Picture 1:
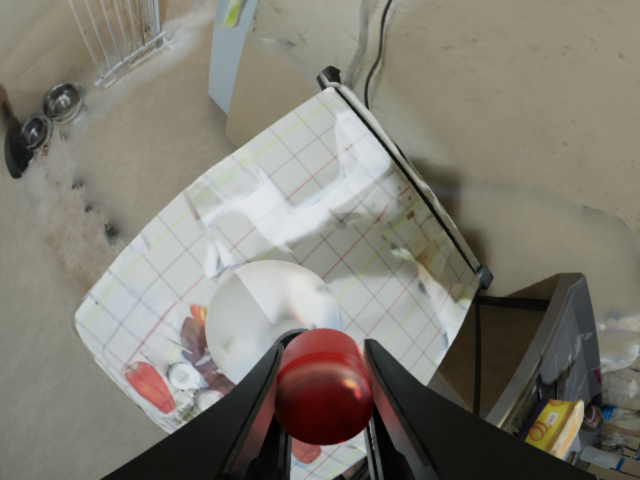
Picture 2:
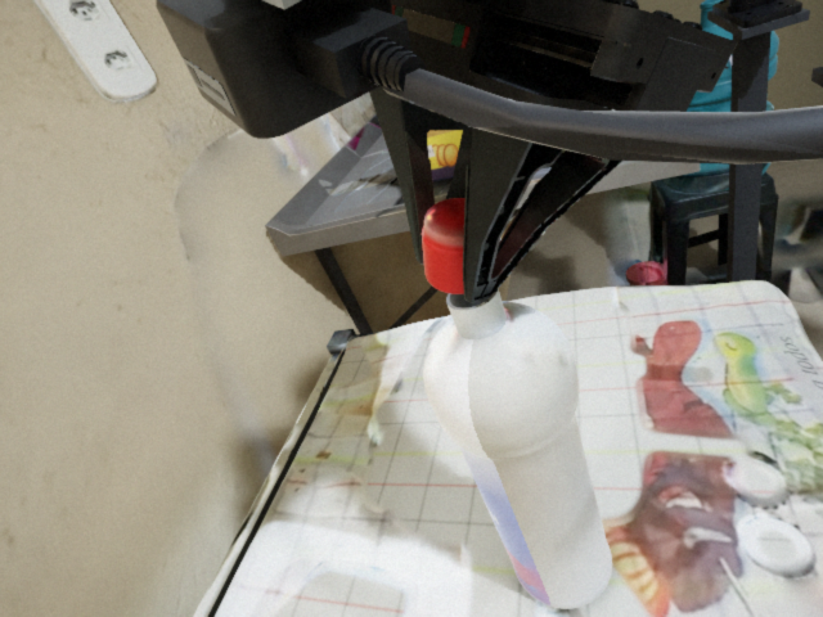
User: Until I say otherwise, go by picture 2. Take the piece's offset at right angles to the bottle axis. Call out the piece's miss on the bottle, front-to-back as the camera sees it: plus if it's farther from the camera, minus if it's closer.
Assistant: +5 mm

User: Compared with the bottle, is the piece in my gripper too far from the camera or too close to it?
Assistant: It's too far from the camera.

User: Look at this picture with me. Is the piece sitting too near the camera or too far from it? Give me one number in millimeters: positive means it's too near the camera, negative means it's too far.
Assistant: -5 mm

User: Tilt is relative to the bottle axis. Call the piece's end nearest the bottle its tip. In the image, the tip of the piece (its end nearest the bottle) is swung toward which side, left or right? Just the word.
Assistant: left

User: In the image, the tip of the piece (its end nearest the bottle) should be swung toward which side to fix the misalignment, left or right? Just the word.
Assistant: right

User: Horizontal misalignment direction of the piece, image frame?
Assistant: left

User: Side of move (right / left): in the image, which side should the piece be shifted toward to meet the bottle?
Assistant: Right

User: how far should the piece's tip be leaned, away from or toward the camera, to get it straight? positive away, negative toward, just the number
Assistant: -15°
